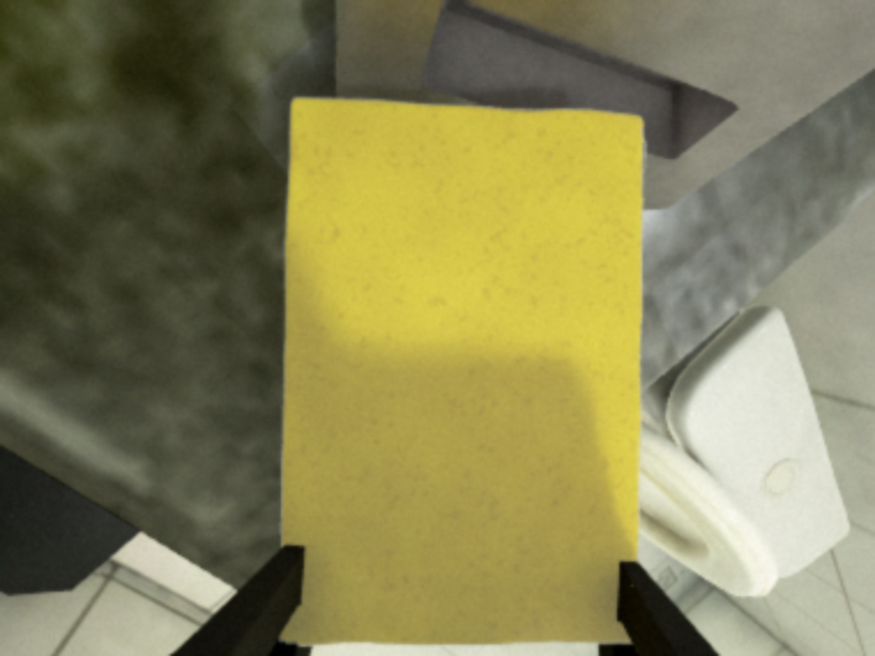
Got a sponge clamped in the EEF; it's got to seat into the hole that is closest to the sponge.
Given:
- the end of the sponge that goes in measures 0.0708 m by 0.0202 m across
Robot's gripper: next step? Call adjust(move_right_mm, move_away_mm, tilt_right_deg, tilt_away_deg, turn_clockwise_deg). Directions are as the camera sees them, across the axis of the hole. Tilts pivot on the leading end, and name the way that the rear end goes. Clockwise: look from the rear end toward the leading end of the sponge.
adjust(25.4, 6.8, 0, 0, 17)

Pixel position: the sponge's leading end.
[468, 134]

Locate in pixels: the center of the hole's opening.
[584, 95]

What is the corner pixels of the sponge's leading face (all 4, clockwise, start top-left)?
[286, 89], [648, 105], [611, 170], [320, 158]

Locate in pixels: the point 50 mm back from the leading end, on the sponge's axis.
[465, 364]

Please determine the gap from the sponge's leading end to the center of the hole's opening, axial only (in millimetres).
12.1 mm

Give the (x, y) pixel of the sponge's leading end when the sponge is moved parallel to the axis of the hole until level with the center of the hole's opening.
[469, 79]
